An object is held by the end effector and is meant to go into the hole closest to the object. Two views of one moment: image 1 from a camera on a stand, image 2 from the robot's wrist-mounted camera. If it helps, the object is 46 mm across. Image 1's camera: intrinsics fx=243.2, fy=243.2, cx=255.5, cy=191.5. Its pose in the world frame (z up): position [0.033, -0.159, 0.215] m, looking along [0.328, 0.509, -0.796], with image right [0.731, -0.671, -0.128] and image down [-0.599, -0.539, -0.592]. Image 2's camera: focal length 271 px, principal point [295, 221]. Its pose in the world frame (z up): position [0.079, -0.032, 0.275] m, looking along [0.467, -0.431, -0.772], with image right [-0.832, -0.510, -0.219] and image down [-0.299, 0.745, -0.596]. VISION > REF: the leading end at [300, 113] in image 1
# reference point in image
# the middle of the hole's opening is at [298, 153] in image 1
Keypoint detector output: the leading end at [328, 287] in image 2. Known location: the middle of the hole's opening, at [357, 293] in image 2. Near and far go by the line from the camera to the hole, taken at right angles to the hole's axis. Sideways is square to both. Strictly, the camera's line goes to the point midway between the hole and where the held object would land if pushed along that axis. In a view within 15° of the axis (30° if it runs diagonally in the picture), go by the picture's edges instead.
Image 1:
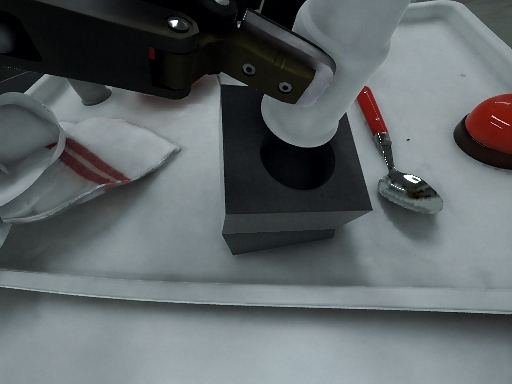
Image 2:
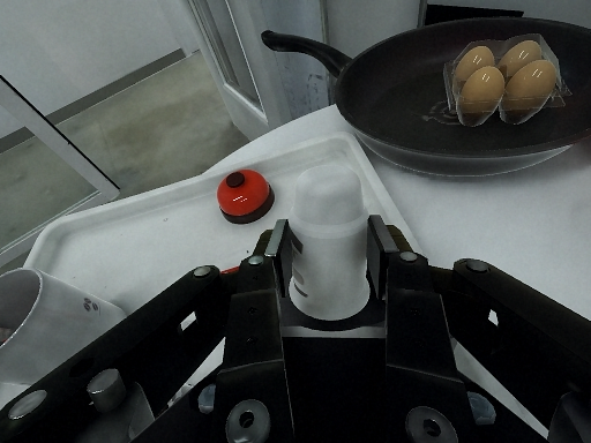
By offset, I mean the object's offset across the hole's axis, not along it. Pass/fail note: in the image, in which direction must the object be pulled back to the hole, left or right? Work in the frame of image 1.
Right

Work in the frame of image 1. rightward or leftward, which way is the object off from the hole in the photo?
leftward

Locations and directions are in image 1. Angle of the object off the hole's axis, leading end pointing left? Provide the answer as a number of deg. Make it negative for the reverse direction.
1

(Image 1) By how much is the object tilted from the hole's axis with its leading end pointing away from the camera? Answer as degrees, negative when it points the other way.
-1

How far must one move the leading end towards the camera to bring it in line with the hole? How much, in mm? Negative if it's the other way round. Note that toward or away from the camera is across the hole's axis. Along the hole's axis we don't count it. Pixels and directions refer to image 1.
16

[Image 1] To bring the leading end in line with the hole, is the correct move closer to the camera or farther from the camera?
Closer
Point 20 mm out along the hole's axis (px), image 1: [311, 133]
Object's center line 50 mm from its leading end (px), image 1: [346, 26]
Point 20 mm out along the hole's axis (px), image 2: [359, 269]
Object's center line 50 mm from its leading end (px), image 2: [327, 212]
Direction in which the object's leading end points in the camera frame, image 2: [0.07, 0.86, 0.51]
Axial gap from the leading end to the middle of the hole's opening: 12 mm
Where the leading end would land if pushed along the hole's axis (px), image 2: [328, 302]
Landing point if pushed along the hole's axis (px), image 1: [293, 126]

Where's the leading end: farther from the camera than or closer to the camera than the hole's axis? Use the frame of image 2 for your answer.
Closer

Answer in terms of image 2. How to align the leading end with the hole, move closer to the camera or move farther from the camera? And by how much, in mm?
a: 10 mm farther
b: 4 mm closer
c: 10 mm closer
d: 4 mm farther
a
